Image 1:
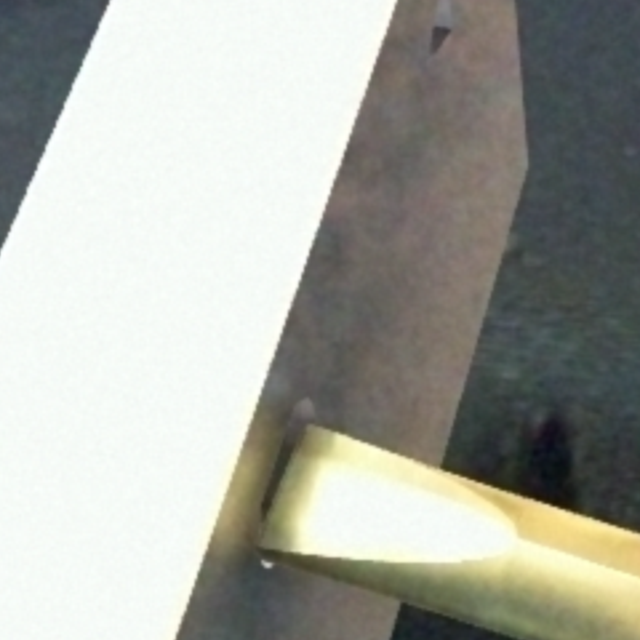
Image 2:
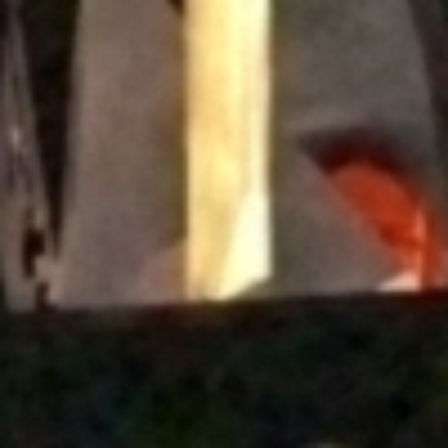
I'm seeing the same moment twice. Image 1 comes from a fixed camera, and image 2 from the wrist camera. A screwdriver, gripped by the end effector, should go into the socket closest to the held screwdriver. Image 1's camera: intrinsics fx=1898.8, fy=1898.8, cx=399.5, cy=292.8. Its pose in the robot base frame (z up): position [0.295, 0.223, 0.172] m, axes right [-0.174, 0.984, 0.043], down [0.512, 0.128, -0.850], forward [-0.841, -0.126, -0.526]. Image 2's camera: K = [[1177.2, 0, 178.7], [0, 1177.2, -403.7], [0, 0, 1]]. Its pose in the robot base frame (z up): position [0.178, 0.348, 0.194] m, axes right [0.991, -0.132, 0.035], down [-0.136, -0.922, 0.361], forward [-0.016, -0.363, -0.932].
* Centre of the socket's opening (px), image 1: (288, 482)
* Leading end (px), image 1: (280, 489)
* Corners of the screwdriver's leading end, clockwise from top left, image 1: (304, 419), (306, 435), (255, 561), (252, 546)
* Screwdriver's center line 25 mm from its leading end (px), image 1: (561, 581)
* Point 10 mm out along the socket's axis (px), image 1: (396, 506)
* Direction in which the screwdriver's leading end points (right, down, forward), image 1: [-0.94, -0.29, 0.17]
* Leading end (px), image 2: (229, 289)
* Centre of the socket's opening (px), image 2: (192, 275)
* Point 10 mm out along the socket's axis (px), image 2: (191, 225)
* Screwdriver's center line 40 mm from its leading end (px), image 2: (228, 46)
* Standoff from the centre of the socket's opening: 1.1 mm
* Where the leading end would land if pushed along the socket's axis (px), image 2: (229, 294)
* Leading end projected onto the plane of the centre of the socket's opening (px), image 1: (268, 487)

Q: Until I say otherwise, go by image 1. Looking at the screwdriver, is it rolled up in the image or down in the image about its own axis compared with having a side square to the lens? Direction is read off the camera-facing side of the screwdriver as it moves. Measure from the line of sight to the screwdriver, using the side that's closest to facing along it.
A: Up

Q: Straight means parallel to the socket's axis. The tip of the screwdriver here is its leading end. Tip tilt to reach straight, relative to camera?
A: 3.8° away from the camera.

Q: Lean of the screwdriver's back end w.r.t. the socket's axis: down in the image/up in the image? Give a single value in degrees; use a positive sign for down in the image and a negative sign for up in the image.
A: 5.4

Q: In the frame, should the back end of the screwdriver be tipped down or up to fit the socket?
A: up

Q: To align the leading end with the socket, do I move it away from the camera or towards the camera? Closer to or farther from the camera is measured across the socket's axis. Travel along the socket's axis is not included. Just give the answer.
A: Away
